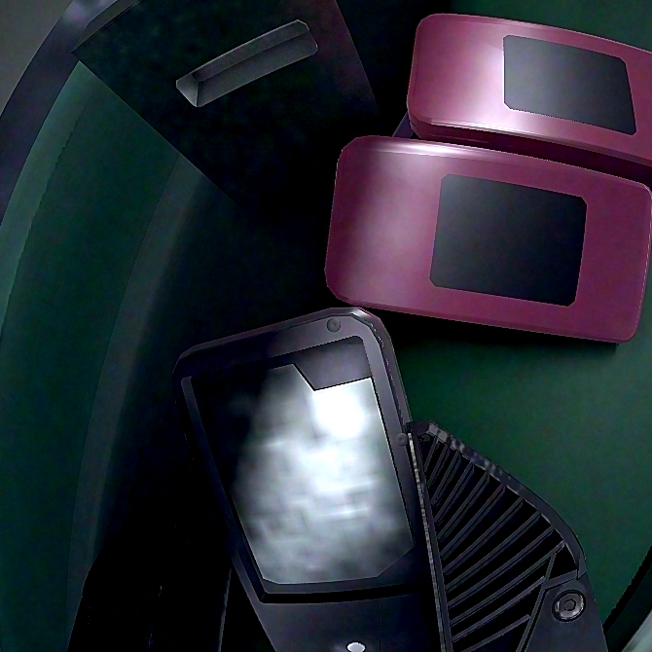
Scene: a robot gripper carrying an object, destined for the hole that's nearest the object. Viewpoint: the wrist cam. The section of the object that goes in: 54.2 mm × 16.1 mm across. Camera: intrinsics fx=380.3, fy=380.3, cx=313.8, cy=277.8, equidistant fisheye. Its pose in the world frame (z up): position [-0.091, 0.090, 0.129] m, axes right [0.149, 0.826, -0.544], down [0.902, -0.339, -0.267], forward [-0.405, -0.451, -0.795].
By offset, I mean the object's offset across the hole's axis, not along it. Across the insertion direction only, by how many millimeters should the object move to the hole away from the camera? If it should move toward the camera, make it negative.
-4.3 mm
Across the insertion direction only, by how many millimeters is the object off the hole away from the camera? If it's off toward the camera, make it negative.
+4.3 mm
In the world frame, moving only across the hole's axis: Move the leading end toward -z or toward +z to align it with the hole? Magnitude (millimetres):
+z, 3.6 mm
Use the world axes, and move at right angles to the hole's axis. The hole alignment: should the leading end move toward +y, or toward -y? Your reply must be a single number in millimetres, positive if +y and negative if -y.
+2.4
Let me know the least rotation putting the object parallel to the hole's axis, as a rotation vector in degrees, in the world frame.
[0, -17, 3]
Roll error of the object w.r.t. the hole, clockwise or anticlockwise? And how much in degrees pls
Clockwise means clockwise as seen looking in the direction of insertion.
Clockwise, 5°
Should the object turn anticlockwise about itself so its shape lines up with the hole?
Yes
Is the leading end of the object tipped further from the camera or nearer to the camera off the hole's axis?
Nearer
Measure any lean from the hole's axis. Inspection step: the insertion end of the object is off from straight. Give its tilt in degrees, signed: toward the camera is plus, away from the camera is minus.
15°
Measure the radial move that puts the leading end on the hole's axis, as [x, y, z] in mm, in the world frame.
[0.0, 2.4, 3.6]
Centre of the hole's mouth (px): (244, 64)
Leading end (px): (266, 326)
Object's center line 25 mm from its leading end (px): (294, 427)
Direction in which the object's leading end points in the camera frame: [-0.26, -0.96, 0.14]
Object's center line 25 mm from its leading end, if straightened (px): (279, 432)
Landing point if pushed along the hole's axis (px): (245, 73)
